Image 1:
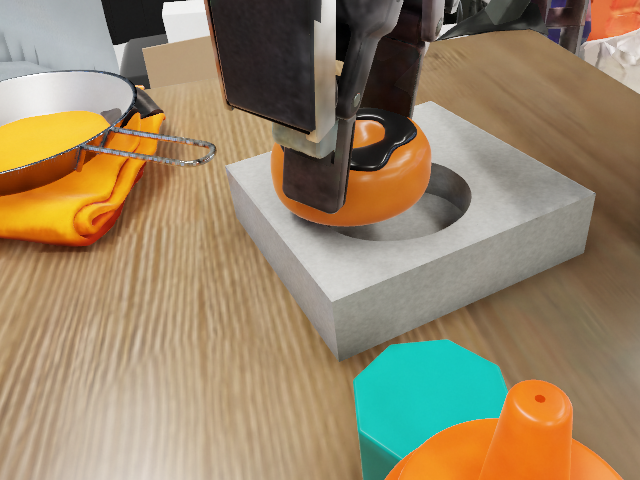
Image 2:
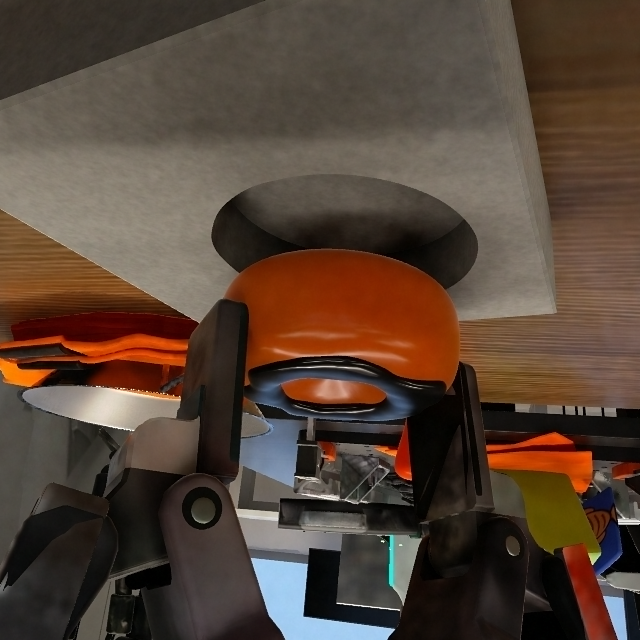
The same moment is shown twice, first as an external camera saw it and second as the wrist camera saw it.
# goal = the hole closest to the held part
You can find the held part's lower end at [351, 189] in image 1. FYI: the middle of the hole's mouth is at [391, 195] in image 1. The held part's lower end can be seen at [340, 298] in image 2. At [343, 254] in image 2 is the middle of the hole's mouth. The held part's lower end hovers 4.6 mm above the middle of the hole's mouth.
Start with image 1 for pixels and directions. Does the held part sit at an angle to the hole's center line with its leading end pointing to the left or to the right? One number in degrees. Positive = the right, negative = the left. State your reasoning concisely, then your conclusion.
Leading end at [351, 189]
10 mm back along its center line: [350, 168]
If it were straight, that would be at [349, 168]
The difference has a component of 0.8 px to the right
At about 2.57 px/mm, that's 0.8 / 2.57 = 0.3 mm
Its tail end leans asin(0.3 / 10) = 2° that way, so its leading end points to the left
Answer: -2
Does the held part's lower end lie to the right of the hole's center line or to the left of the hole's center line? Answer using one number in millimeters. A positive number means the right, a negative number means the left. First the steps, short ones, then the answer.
Leading end at [351, 189], hole at [391, 195]
Gap along the axis ≈ 4.6 mm
Pushed straight in, it lands at [352, 199]
Its miss has a component of 38.9 px to the left
Scale that way ≈ 2.49 px/mm
Offset = 38.9 / 2.49 = 15.6 mm
Answer: -15.6
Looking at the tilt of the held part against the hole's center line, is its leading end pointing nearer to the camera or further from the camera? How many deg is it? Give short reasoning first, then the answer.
If it were straight, the held part would be seen about 58° from end-on
It's seen about 58° from end-on
Its tail end leans 58 - 58 = 0°
Answer: 0°
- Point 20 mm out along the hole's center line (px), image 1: [389, 151]
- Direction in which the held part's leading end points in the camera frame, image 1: [0.07, 0.80, 0.60]
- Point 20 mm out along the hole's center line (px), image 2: [337, 335]
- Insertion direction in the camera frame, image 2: [0.09, -0.93, 0.35]
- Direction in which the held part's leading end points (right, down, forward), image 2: [0.08, -0.92, 0.38]
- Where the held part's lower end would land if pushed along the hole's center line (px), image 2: [341, 282]
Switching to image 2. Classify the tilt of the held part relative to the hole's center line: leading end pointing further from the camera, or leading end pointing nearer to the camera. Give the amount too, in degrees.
Further, 2°
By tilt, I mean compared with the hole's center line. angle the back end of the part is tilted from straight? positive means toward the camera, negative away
+2°
